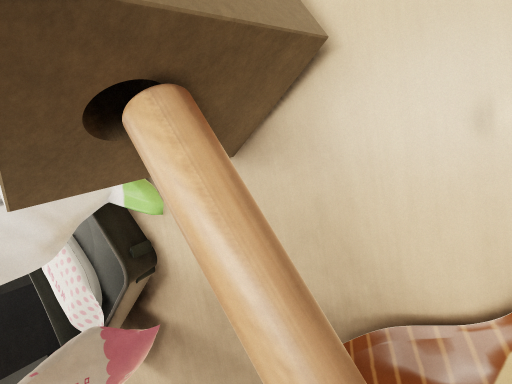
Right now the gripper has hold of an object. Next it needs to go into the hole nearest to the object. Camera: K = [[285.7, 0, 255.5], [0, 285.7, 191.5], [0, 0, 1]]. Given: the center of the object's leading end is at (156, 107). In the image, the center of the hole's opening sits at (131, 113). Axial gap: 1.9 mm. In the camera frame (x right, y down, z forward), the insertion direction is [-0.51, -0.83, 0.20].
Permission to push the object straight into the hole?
Not yet. Shift the object 8 mm to the left. Then push it straight in.
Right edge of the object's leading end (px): (188, 92)
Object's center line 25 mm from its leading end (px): (190, 167)
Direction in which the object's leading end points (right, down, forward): [-0.51, -0.84, 0.18]
